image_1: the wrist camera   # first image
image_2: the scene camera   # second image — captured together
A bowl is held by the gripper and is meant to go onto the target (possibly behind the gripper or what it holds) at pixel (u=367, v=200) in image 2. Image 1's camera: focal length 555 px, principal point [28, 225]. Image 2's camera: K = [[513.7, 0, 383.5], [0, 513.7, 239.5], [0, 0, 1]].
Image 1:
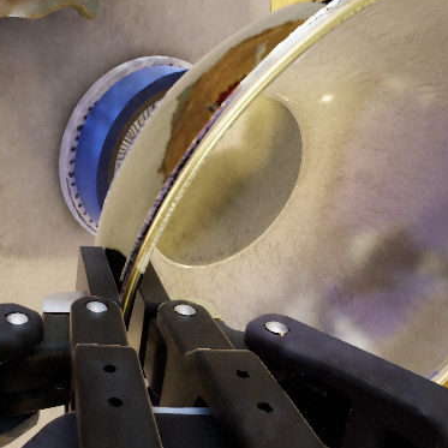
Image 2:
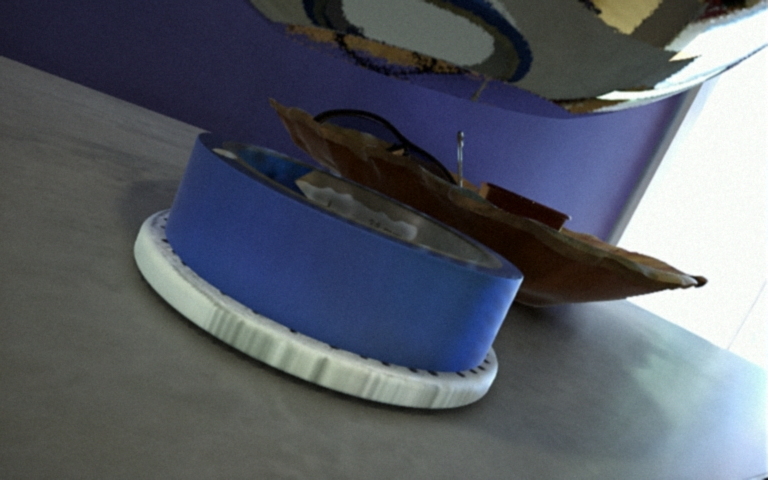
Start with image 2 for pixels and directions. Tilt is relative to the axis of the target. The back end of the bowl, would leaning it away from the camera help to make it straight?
Yes
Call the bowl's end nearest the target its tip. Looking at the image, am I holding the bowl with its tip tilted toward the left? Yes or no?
No
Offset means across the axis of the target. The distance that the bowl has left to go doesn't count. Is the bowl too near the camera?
No
